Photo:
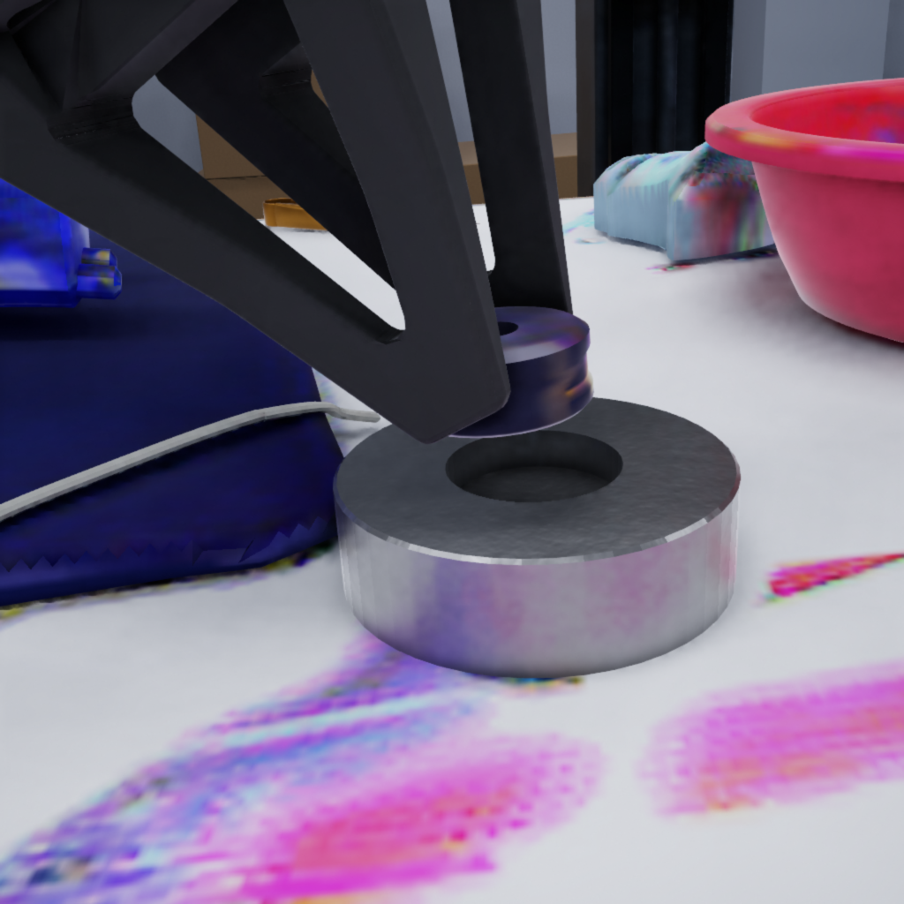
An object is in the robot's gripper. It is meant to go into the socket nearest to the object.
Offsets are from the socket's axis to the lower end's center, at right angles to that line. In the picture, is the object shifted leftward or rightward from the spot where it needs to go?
It's shifted leftward.
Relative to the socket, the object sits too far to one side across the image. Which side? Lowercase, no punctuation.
left
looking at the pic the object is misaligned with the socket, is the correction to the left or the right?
to the right
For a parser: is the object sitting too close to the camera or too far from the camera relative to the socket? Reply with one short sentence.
It is too close to the camera.
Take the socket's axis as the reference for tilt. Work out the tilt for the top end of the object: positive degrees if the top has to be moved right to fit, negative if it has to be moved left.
+3°
